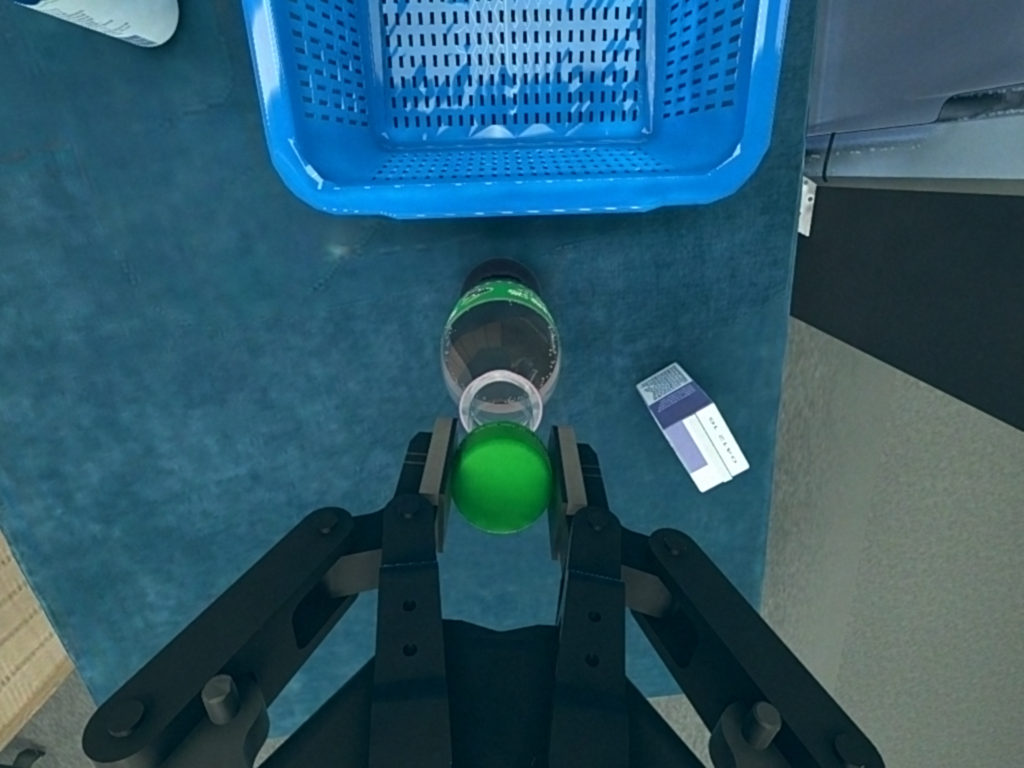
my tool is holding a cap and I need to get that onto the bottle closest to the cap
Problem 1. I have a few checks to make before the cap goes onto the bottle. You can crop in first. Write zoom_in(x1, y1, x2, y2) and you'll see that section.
zoom_in(400, 340, 590, 530)
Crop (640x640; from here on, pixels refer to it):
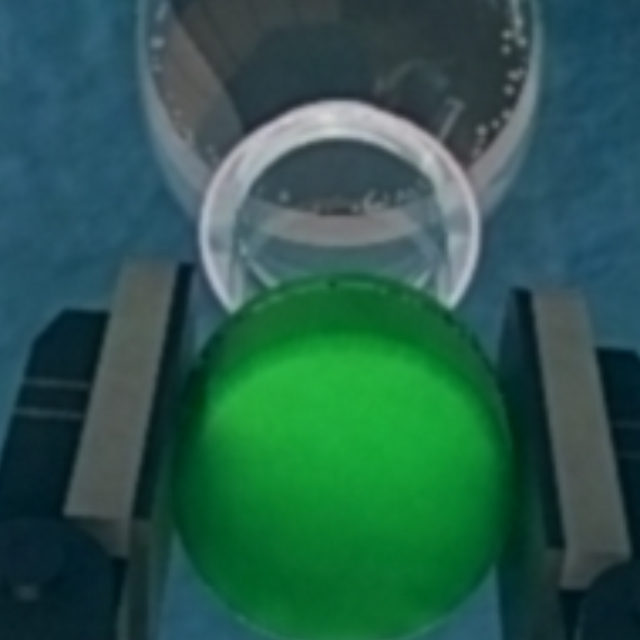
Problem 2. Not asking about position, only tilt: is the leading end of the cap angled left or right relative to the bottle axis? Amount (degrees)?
0°
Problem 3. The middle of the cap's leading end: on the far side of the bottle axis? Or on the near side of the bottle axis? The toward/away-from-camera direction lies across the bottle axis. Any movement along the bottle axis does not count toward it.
near side
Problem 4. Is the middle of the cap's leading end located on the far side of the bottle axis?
no
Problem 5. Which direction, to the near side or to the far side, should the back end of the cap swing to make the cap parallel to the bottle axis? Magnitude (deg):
far side, 9°
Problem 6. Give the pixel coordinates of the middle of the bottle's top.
(339, 300)
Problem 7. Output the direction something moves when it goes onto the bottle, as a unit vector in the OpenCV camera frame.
[-0.02, -0.37, 0.93]
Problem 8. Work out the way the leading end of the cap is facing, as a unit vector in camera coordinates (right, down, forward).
[-0.02, -0.23, 0.97]
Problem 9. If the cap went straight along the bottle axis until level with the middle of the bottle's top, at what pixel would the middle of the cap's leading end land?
(342, 286)
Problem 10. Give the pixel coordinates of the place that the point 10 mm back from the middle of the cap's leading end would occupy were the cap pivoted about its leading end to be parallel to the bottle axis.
(343, 484)
